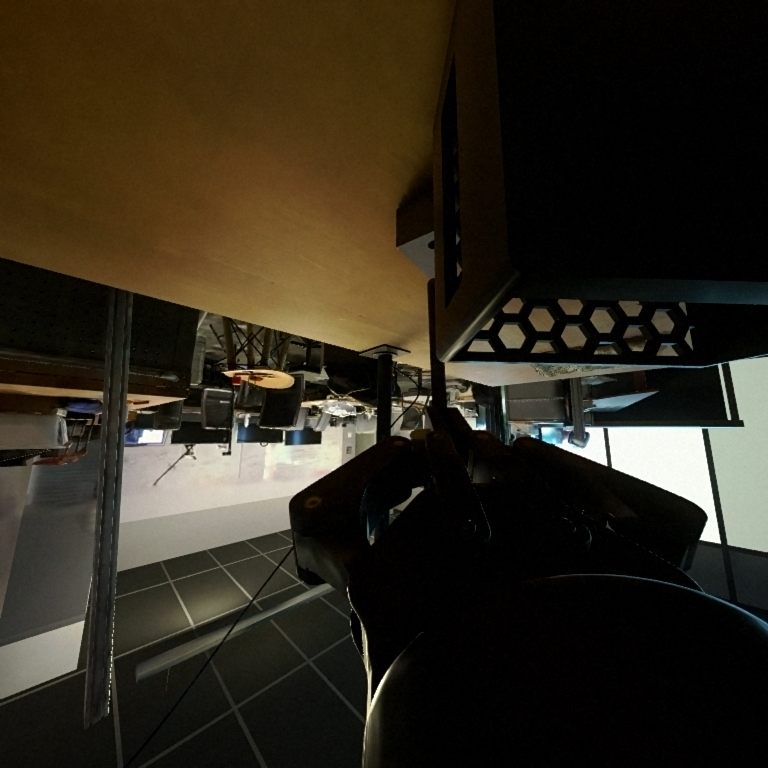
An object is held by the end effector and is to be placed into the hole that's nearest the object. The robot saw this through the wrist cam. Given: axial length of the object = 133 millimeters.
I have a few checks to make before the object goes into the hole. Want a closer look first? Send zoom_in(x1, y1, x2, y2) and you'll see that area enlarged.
zoom_in(380, 220, 480, 320)
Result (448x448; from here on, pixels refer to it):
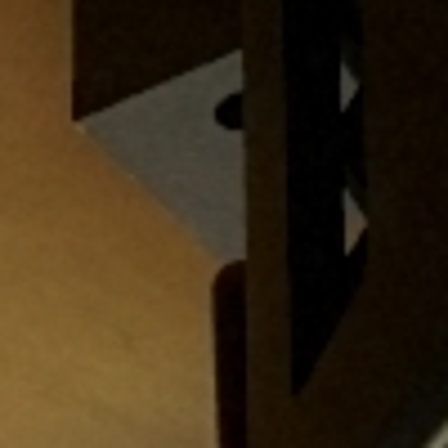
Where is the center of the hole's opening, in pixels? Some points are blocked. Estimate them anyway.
(246, 111)
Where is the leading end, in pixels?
(239, 273)
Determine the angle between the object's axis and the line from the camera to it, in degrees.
52°
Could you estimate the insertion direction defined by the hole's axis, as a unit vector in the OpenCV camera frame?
[0.02, -0.99, 0.16]
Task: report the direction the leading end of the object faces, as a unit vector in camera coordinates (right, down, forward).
[0.01, -0.95, 0.31]
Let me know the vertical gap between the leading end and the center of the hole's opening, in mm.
28.4 mm
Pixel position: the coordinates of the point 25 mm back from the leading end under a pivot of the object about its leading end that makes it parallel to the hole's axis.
(241, 419)
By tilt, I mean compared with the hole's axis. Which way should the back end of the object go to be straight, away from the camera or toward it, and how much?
Away from the camera, 8 degrees.
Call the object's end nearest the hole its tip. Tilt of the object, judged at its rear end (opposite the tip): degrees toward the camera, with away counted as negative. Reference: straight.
8°
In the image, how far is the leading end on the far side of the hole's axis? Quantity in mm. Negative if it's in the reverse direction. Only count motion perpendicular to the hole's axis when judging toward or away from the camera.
0.7
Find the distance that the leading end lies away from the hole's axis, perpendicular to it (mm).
1.7 mm
